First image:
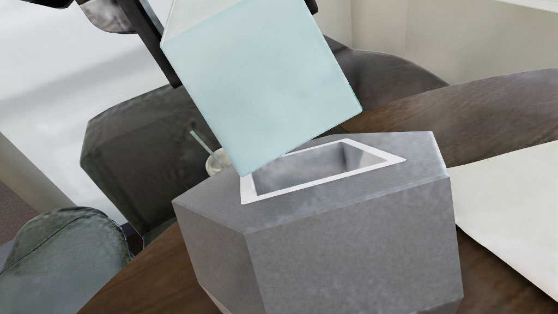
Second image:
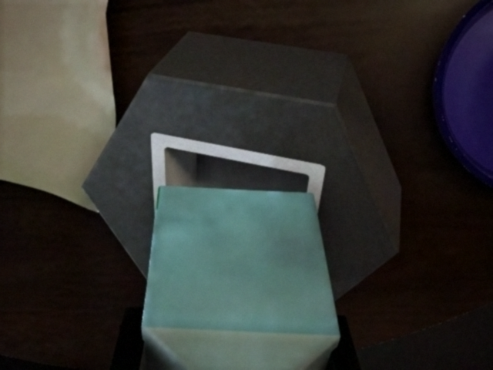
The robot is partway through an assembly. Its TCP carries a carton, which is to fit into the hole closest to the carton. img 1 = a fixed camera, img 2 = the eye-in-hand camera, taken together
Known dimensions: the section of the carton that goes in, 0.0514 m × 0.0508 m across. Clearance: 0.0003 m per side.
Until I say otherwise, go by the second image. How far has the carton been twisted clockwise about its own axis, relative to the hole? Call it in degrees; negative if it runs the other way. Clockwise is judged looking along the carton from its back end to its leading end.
+1
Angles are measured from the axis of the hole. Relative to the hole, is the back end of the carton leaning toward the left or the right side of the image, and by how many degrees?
Toward the right side, 17 degrees
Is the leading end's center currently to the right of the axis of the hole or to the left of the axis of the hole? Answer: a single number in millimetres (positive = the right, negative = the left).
+3.0
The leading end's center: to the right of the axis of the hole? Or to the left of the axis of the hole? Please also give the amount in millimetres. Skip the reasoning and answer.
3.0 mm right
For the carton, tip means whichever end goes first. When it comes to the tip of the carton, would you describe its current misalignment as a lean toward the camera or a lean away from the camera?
Toward
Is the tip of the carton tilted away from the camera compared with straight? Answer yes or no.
no
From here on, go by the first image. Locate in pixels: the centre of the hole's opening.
(306, 163)
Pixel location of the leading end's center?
(294, 142)
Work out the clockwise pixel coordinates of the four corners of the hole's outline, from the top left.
(248, 165), (341, 141), (389, 160), (254, 197)
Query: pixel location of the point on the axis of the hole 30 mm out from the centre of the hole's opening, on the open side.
(291, 96)
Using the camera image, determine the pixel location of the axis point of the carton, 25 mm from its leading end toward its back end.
(266, 92)
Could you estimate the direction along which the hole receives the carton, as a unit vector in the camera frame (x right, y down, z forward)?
[0.23, 0.95, 0.21]
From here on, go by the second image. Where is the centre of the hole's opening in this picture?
(232, 218)
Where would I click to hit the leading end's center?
(232, 239)
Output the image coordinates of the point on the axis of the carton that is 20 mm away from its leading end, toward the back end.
(233, 285)
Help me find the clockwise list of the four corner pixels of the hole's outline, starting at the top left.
(163, 146), (309, 173), (293, 283), (167, 256)
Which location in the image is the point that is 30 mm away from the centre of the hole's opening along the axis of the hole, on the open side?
(207, 275)
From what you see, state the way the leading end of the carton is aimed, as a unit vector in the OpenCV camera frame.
[-0.03, -0.68, 0.73]
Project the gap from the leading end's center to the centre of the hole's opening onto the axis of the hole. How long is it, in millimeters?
10.4 mm
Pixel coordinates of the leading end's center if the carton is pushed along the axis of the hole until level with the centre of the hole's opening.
(240, 221)
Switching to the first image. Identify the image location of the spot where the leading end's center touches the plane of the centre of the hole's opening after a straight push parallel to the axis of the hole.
(299, 165)
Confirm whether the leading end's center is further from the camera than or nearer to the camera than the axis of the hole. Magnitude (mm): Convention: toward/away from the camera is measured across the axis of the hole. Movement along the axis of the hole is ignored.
0.3 mm nearer
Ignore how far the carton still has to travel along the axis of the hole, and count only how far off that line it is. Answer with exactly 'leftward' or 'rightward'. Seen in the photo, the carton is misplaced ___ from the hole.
leftward
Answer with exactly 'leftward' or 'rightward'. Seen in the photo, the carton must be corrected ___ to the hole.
rightward
